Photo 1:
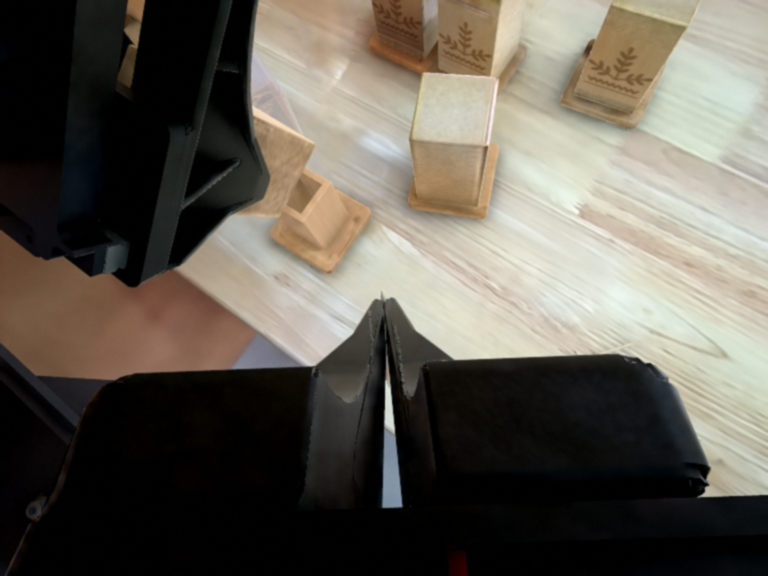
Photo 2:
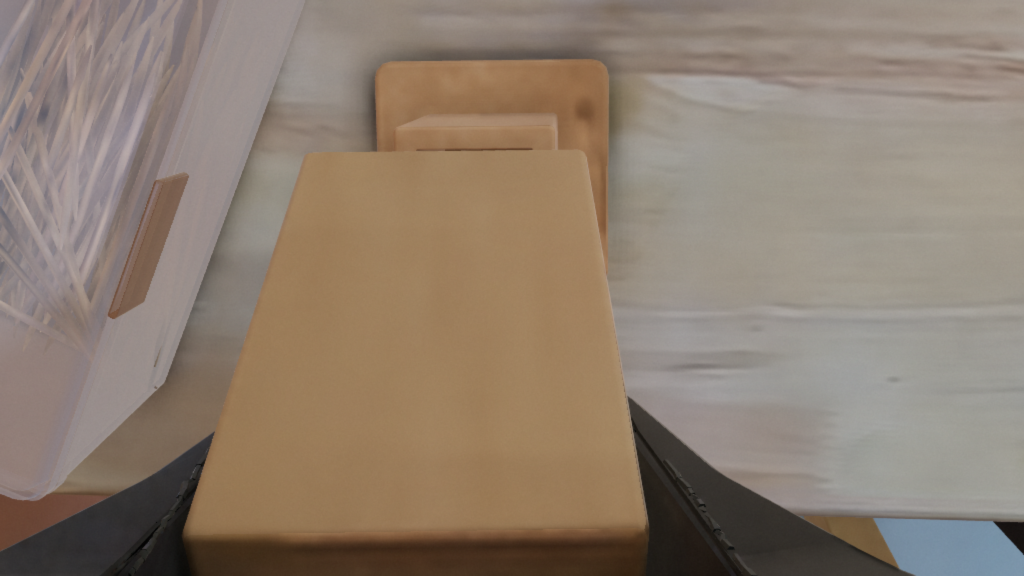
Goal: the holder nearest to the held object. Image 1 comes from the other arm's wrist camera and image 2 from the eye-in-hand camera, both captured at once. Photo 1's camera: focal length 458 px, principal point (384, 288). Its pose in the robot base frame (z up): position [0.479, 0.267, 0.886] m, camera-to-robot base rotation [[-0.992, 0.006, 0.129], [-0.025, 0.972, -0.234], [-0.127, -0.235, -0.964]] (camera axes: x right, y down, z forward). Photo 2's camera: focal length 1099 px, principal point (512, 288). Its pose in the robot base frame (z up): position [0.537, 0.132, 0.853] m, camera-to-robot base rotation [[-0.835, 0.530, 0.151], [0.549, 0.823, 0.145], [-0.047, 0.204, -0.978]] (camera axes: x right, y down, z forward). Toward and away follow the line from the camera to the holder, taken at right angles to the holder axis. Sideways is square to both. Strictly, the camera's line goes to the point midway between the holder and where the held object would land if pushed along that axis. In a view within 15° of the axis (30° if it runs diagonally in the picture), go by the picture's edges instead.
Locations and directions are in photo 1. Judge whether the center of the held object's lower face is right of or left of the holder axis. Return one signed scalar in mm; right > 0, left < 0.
-4.9
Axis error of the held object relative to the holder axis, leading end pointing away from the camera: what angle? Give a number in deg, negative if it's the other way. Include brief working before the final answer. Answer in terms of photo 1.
Leading end at (265, 162)
10 mm back along its center line: (254, 159)
If it were straight, that would be at (257, 152)
The difference has a component of 3.2 px towards the camera
At about 1.74 px/mm, that's 3.2 / 1.74 = 1.8 mm
Its tail end leans asin(1.8 / 10) = 10° that way, so its leading end points away from the camera
So: +10
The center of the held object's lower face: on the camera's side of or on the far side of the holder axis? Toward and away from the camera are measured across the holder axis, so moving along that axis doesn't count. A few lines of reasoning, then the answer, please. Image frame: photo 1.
Leading end at (265, 162), holder at (296, 190)
Gap along the axis ≈ 41.2 mm
Pushed straight on, it lands at (290, 196)
Its miss has a component of 1.6 px towards the camera
Scale that way ≈ 1.48 px/mm
Offset = 1.6 / 1.48 = 1.1 mm
So: camera's side
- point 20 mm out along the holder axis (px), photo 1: (285, 174)
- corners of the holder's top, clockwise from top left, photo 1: (291, 158), (332, 182), (302, 223), (261, 198)
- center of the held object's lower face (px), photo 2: (450, 270)
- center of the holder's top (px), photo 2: (475, 205)
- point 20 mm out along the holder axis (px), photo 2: (466, 220)
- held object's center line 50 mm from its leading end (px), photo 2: (439, 489)
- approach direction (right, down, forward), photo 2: [0.05, -0.20, 0.98]
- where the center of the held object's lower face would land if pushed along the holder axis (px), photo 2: (471, 231)
